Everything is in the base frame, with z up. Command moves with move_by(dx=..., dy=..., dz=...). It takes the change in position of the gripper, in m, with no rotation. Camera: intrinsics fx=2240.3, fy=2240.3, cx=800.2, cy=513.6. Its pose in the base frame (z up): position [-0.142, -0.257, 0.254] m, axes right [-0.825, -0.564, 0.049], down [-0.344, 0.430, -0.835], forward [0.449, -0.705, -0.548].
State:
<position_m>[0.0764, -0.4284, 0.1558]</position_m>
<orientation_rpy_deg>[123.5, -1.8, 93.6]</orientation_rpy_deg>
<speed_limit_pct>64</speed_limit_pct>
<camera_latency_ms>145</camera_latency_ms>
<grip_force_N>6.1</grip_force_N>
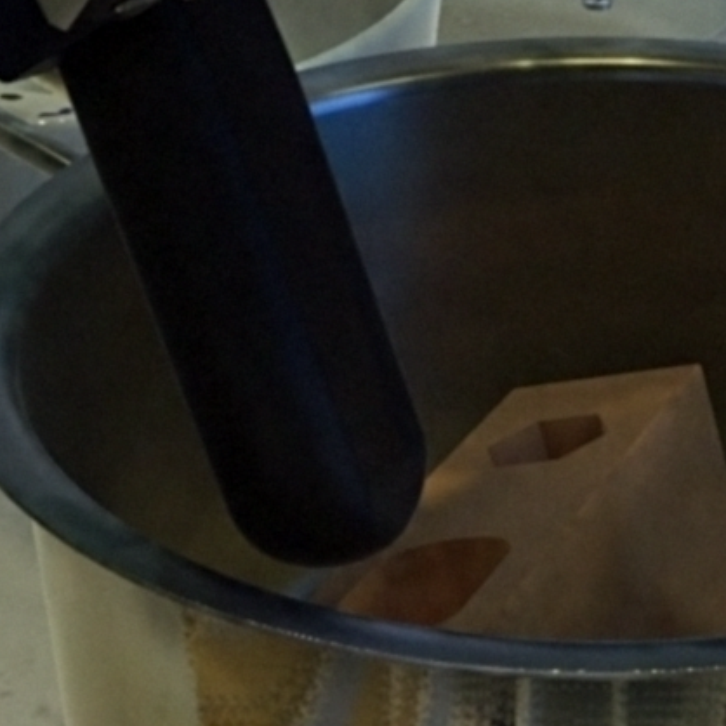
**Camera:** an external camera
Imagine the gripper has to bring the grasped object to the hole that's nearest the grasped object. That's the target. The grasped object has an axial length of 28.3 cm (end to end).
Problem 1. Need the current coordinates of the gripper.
[0.0764, -0.4284, 0.1558]
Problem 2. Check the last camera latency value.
145 ms
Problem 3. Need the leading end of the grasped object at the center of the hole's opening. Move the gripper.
move_by(dx=-0.0029, dy=-0.0069, dz=-0.0075)
